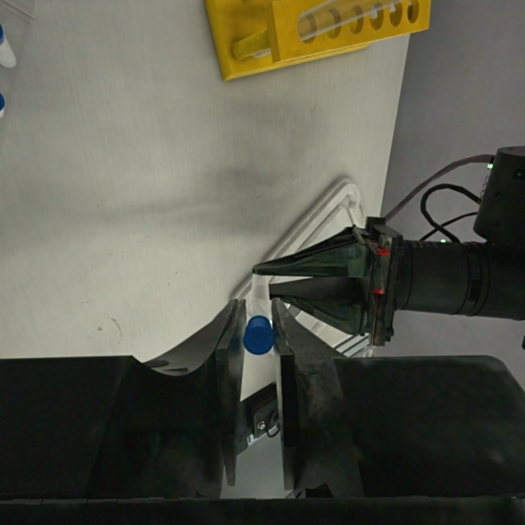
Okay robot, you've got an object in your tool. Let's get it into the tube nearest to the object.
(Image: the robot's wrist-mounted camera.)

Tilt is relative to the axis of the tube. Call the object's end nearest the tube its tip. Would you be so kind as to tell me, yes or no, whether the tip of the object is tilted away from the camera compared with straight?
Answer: Yes
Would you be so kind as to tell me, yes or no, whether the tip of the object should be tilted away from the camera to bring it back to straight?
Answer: No
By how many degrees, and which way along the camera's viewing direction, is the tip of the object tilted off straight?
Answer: 4° away from the camera
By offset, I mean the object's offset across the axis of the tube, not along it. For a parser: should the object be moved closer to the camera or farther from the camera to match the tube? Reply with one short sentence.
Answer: It should be moved farther from the camera.
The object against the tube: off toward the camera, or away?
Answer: toward the camera
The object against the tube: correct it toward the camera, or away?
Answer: away
